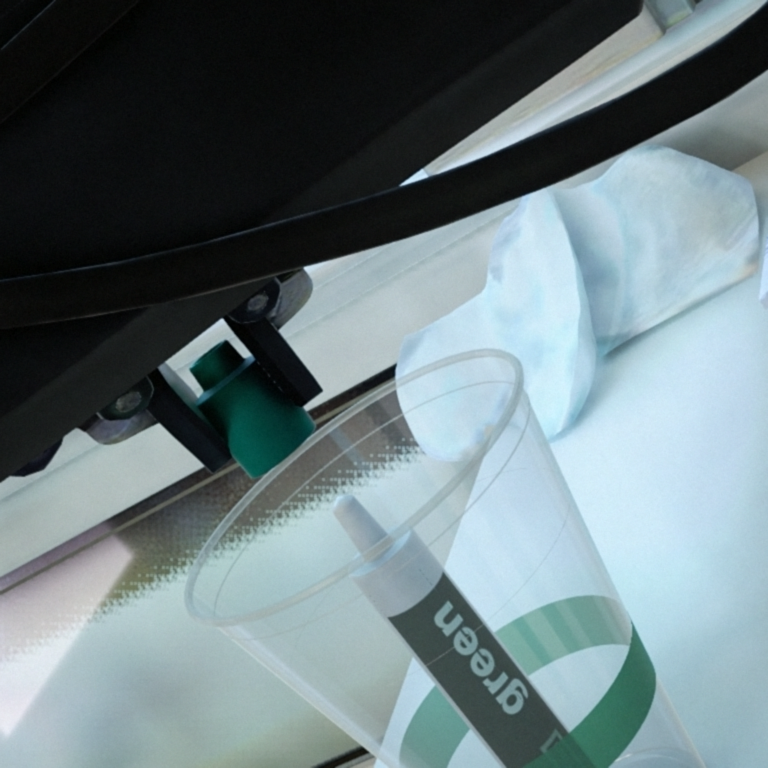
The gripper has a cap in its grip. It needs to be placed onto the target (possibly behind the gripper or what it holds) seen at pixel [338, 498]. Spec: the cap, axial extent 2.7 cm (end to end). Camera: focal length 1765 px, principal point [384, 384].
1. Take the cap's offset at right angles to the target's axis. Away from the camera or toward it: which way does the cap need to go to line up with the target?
away

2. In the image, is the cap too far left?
Yes

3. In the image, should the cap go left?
No

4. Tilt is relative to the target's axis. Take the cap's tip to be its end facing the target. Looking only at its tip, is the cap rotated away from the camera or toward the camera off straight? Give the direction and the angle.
Toward the camera, 7°
